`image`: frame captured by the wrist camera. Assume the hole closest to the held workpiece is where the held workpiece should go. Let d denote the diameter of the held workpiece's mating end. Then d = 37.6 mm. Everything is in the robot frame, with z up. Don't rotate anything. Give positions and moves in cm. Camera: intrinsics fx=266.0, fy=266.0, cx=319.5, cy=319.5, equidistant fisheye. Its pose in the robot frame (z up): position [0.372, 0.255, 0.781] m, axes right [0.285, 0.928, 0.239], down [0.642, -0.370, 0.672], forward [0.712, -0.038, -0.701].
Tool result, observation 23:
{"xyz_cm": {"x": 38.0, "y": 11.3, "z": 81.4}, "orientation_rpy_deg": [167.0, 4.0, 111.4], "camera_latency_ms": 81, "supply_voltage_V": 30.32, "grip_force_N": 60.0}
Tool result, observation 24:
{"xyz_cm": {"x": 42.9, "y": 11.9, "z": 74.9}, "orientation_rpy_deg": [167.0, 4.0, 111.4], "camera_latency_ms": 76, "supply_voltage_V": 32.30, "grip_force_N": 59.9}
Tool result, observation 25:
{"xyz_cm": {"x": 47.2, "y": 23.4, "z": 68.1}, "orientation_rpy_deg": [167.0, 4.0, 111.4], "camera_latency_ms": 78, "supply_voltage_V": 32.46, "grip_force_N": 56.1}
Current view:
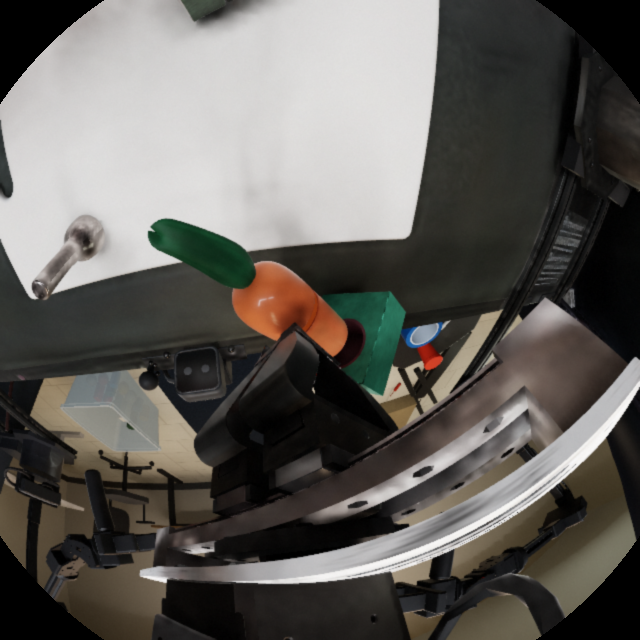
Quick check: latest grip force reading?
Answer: 56.1 N
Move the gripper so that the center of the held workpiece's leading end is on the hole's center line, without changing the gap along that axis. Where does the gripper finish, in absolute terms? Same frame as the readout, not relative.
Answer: {"x": 47.2, "y": 23.5, "z": 67.8}
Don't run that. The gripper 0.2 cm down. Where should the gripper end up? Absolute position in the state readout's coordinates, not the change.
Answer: {"x": 47.2, "y": 23.4, "z": 67.9}
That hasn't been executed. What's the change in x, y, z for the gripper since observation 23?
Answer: {"x": 9.2, "y": 12.1, "z": -13.3}
